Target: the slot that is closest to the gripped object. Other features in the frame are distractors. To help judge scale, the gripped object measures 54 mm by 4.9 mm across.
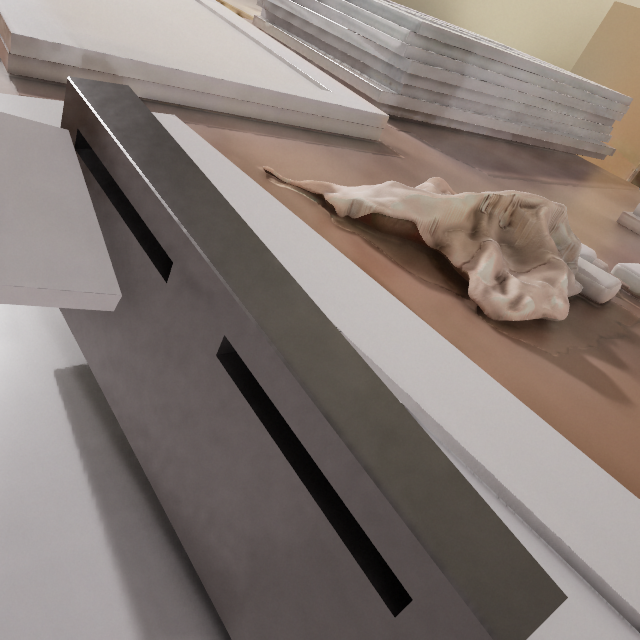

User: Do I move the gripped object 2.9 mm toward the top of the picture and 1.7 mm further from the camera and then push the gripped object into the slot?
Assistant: Not yet. Tilt the gripped object's back end 10.3° toward the bottom of the picture, pivoting on its leading end. Roll it 7.6° anticlockwise, as seen from its back end. Then make that move, and slide it straight in.
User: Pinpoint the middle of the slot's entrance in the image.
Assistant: [118, 199]
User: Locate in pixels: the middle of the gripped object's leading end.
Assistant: [88, 212]
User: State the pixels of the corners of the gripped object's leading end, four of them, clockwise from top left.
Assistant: [68, 130], [122, 295], [113, 311], [62, 146]
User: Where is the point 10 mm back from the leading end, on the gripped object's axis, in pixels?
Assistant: [40, 203]
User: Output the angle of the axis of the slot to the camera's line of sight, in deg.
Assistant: 65.9°
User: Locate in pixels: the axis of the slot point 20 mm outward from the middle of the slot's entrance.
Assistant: [25, 197]
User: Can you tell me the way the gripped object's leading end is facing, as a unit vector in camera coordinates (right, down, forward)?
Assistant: [0.73, 0.05, 0.68]
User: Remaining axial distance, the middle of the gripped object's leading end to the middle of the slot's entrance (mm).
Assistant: 7.6 mm
